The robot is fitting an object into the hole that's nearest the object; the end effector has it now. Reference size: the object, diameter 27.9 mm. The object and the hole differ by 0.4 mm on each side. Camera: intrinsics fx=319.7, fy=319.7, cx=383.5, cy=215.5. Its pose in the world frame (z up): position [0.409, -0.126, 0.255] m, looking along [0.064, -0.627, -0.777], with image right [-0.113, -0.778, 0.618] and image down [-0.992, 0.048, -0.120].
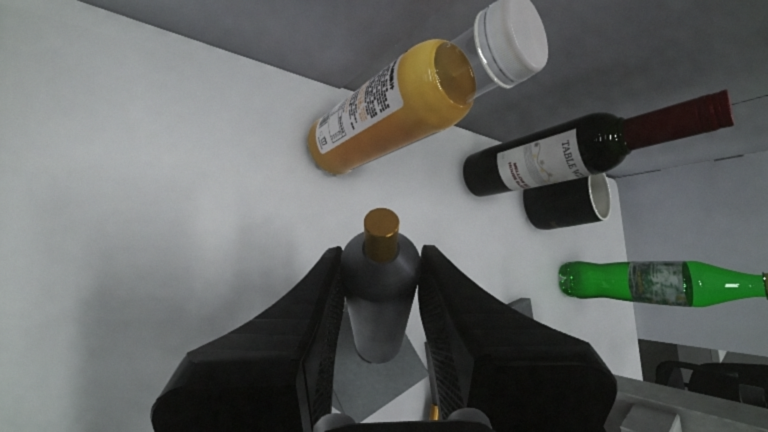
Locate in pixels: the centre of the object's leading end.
[378, 338]

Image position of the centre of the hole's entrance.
[374, 340]

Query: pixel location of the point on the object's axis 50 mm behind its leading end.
[379, 310]

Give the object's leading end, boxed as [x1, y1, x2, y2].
[355, 315, 402, 364]

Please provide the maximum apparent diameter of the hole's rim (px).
44 px

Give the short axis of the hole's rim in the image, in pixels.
41 px

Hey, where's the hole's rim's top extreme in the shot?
[374, 319]

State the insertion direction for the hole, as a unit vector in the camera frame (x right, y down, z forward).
[-0.06, 0.45, 0.89]

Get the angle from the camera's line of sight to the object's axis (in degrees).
14.2°

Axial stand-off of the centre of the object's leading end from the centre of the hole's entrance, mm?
Can't tell exactly from nearly end-on: roughly 19 to 43 mm. A look from the side would help.

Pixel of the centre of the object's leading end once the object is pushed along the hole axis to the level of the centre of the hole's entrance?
[376, 343]

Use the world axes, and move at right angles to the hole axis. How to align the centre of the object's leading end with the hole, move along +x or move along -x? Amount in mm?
+x, 2 mm

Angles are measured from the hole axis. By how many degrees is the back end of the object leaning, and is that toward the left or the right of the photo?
2.0°, toward the left.

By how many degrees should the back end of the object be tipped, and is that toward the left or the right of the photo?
2.0°, toward the right.

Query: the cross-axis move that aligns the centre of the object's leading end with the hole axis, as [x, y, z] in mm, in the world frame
[2.1, 0.5, -1.4]

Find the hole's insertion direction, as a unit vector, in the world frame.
[-0.38, -0.50, -0.78]

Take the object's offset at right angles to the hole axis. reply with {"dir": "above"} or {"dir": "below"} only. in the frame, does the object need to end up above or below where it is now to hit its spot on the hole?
{"dir": "above"}

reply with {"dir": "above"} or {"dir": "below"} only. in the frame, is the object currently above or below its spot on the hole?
{"dir": "below"}

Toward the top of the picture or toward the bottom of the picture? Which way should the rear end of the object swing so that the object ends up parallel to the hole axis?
down
